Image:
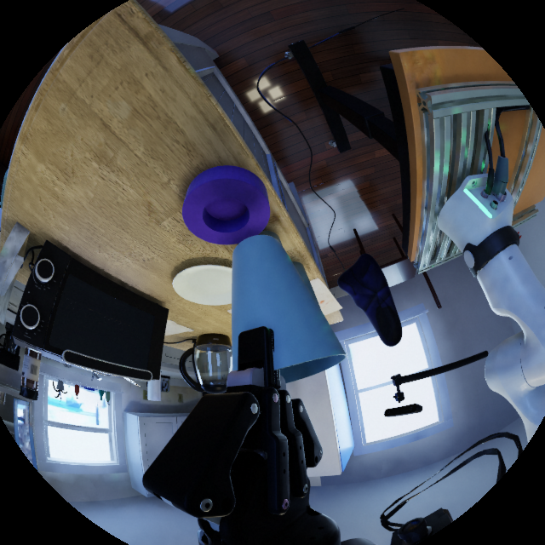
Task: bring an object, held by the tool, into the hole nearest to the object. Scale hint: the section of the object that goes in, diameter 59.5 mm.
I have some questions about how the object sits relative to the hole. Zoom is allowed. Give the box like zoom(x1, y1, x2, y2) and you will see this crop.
zoom(40, 100, 350, 410)
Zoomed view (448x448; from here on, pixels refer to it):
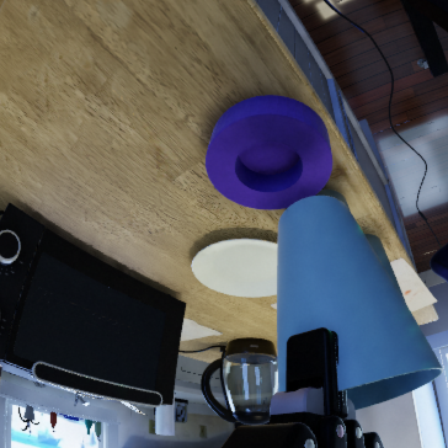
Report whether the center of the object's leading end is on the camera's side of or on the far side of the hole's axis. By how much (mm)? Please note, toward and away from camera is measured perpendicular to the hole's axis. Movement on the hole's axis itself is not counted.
camera's side, 11 mm
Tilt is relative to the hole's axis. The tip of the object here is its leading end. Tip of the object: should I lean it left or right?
Right.
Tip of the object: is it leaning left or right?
Left.
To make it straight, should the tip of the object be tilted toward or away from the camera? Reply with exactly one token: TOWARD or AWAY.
TOWARD
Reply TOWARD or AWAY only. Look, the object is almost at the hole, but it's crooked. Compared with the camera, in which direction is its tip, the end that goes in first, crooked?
AWAY
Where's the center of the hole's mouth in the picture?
[268, 168]
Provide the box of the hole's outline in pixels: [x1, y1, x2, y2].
[234, 141, 302, 192]
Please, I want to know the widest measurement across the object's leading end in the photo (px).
72 px
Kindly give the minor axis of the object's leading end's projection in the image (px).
48 px
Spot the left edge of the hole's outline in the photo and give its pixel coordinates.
[234, 170]
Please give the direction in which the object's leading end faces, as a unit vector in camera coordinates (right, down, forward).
[-0.24, -0.77, 0.59]
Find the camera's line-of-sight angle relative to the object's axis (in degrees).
48°
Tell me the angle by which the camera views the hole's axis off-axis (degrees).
42°
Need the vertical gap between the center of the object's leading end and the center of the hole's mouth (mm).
70 mm
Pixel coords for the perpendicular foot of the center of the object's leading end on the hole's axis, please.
[266, 231]
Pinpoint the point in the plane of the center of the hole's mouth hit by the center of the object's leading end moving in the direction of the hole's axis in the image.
[308, 158]
